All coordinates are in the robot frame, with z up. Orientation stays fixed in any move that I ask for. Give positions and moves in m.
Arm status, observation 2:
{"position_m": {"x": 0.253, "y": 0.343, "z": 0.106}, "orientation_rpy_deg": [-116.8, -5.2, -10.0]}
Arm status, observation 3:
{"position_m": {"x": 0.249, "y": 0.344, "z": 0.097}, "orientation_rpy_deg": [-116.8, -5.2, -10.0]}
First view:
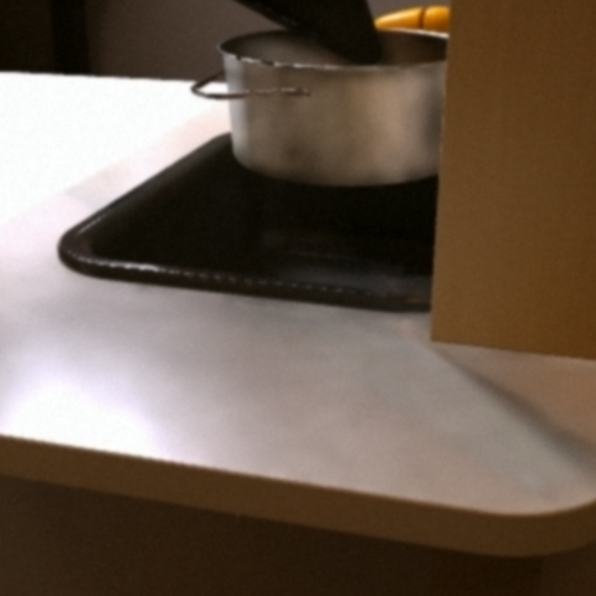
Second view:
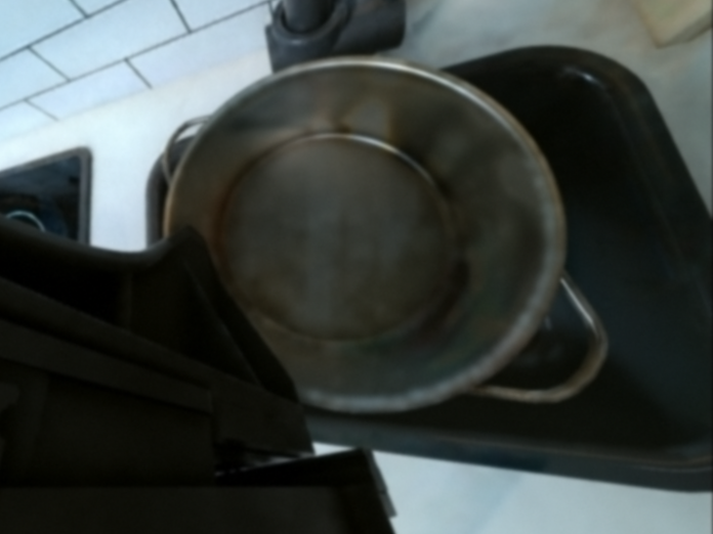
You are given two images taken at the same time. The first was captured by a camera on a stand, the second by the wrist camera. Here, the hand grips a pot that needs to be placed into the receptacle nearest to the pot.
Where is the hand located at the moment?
{"x": 0.249, "y": 0.344, "z": 0.097}
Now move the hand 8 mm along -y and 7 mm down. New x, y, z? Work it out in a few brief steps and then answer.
Now at {"x": 0.249, "y": 0.344, "z": 0.097}
Move by {"x": 0.000, "y": -0.008, "z": -0.007}
x: 0.249 + 0.000 = 0.249
y: 0.344 - 0.008 = 0.336
z: 0.097 - 0.007 = 0.090
Answer: {"x": 0.249, "y": 0.336, "z": 0.090}
